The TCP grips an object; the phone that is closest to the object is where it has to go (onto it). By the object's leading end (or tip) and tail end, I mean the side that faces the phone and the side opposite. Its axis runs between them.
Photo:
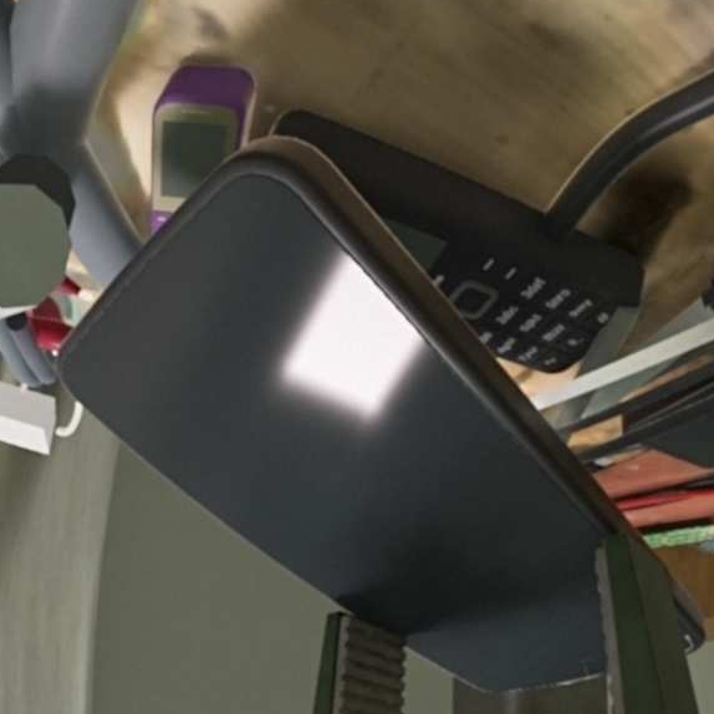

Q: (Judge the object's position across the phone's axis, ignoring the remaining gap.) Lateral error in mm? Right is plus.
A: 2 mm

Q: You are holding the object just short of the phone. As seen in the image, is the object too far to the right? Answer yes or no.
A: Yes

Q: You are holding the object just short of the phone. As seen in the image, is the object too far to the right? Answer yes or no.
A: Yes

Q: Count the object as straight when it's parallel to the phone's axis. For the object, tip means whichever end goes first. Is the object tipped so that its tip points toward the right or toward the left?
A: Its tip points toward the right.

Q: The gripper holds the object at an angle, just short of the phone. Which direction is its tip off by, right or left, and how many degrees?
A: Right, 7 degrees

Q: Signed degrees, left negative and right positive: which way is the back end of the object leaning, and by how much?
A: -7°

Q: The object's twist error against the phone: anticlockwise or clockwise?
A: The twist error is clockwise.

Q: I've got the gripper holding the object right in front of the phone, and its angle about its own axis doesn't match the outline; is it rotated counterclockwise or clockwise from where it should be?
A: It's rotated 22° clockwise from where it should be.

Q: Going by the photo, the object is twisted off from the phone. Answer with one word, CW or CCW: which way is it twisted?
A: CW

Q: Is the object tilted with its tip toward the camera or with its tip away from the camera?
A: It's tilted 19° with its tip away from the camera.

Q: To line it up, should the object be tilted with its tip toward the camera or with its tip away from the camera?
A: Tilt it 19° with its tip toward the camera.

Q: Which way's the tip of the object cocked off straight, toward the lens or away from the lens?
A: Away

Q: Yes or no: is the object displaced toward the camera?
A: No

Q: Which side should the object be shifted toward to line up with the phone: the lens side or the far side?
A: the lens side
